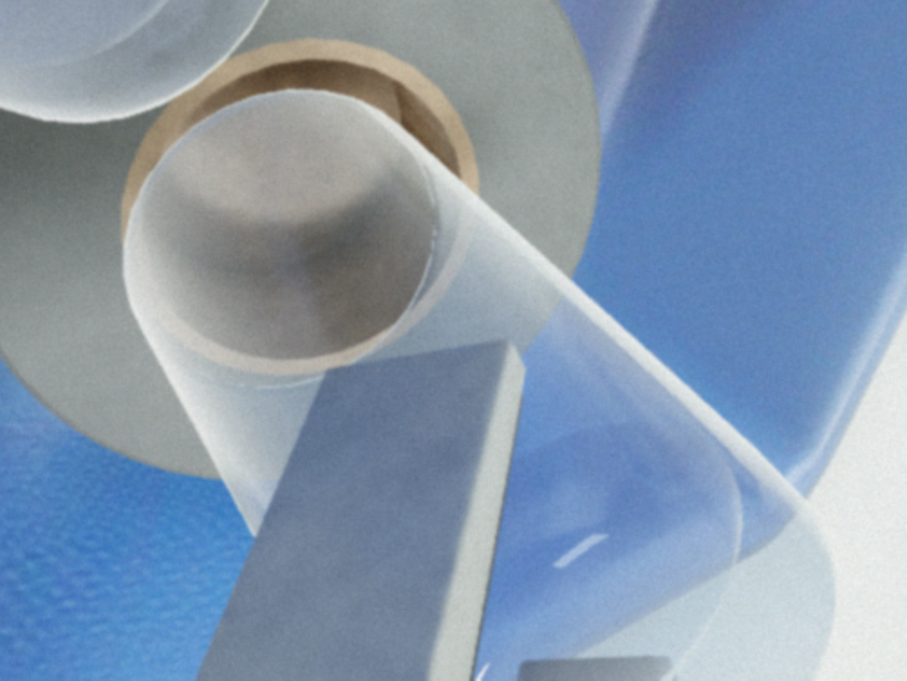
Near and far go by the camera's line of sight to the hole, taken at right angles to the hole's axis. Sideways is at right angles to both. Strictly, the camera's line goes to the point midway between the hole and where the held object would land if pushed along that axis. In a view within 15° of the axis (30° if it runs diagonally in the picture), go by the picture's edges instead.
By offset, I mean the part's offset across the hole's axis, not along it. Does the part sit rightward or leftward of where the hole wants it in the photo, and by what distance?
Leftward, 6 mm
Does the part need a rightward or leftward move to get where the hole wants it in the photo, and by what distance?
Rightward, 6 mm
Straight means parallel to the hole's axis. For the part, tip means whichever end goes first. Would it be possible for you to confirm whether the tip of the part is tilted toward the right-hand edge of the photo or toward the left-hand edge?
It is tilted toward the left-hand edge.
